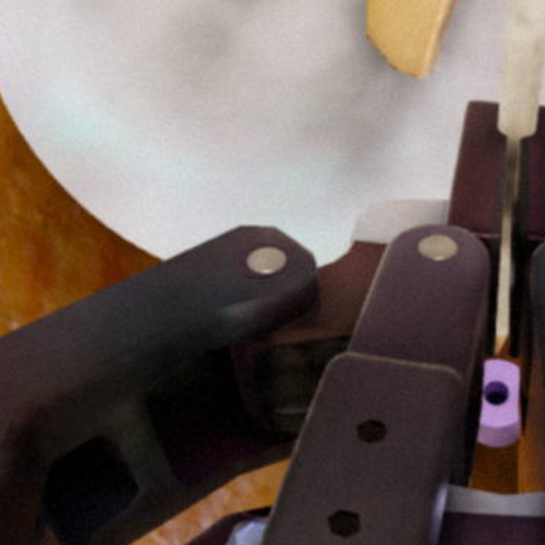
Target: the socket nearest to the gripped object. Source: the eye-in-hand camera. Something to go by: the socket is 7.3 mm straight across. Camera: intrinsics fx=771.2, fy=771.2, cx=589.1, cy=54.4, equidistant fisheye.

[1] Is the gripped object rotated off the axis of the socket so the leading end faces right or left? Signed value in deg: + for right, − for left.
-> -1

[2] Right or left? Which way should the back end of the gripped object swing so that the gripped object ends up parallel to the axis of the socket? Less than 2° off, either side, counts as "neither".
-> neither

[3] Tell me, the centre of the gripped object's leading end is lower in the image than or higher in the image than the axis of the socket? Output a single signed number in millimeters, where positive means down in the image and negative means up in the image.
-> -6.8

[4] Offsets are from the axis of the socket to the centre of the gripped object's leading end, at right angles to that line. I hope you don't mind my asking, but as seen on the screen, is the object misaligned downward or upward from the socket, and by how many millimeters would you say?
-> Upward, 6.8 mm

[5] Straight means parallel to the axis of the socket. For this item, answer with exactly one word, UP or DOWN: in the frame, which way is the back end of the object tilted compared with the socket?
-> UP

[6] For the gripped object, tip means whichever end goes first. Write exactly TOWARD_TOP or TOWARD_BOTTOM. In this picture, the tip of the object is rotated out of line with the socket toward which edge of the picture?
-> TOWARD_BOTTOM
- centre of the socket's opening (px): (496, 393)
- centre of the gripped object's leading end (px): (497, 353)
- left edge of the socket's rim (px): (483, 392)
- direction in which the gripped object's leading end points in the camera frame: [-0.13, 0.66, 0.74]
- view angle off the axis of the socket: 12°
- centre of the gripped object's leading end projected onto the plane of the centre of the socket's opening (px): (497, 370)
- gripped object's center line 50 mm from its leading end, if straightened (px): (497, 290)
